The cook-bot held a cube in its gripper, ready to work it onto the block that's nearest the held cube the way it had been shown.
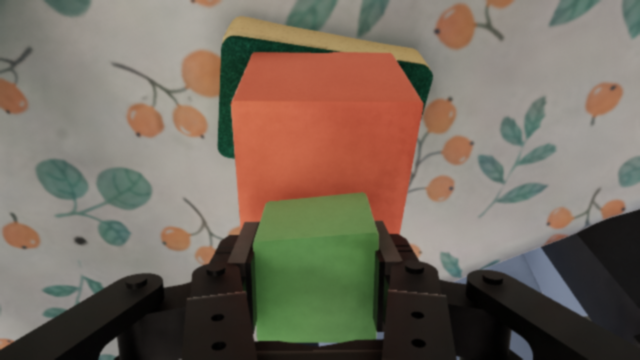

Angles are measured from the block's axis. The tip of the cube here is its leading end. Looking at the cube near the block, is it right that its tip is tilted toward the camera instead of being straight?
No

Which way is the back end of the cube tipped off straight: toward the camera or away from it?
The back end is tipped toward the camera.

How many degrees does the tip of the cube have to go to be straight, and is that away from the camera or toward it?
16°, toward the camera

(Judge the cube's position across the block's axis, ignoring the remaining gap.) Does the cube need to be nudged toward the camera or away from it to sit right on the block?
Toward it

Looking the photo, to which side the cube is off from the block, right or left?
Left

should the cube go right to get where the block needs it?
yes
